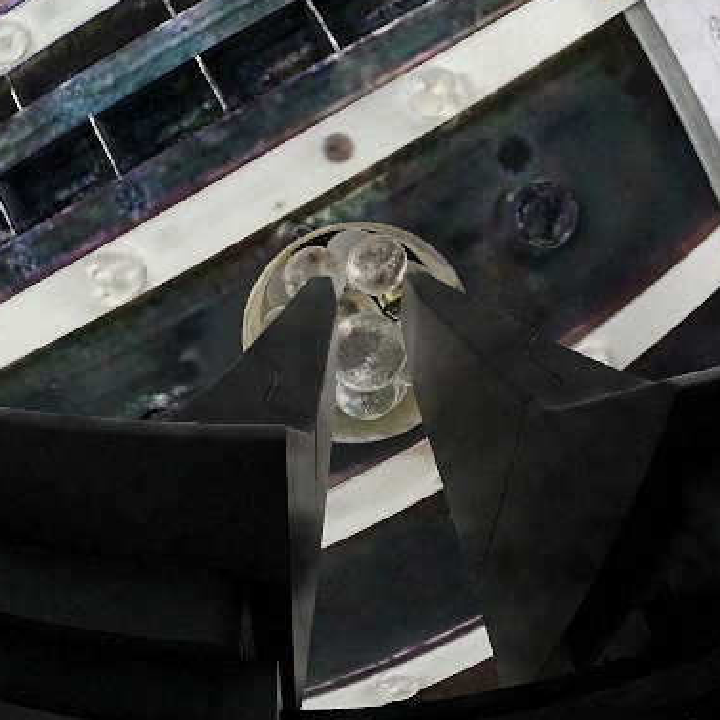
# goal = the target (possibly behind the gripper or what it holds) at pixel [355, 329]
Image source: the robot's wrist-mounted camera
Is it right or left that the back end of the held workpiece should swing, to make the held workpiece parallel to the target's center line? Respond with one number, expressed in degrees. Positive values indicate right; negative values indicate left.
-1

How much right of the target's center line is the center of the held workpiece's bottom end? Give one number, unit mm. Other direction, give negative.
-1

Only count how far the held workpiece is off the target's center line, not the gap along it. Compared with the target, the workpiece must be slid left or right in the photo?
Right

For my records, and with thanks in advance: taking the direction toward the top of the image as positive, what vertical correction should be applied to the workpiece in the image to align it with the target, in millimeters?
-4 mm
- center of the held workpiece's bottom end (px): (366, 351)
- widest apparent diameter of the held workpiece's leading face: 83 px
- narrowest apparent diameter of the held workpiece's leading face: 77 px
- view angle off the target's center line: 14 degrees
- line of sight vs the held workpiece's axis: 16 degrees

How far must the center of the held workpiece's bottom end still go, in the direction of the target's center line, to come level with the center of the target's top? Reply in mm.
Hard to tell when looking along the axis: probably 27 to 43 mm. A side view would help.
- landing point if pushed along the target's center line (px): (351, 315)
